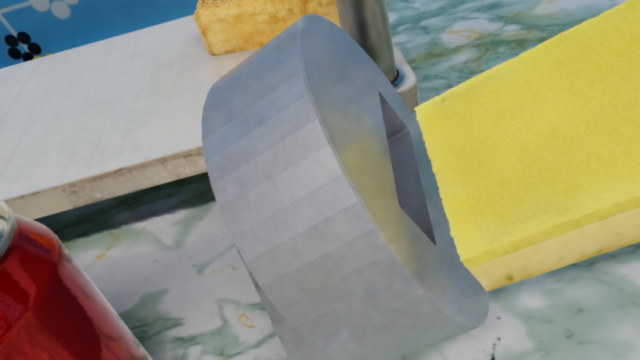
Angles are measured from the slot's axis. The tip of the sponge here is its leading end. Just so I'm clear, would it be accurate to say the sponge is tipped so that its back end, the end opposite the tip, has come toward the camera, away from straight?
No
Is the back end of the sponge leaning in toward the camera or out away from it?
away
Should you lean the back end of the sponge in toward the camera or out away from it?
toward
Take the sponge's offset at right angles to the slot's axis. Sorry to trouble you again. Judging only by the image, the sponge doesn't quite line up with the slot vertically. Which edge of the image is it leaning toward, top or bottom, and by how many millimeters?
Bottom, 16.2 mm
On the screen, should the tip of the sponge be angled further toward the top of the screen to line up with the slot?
No
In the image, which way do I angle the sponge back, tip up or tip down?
Tip down
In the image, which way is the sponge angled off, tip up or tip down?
Tip up
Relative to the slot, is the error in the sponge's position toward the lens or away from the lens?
Toward the lens
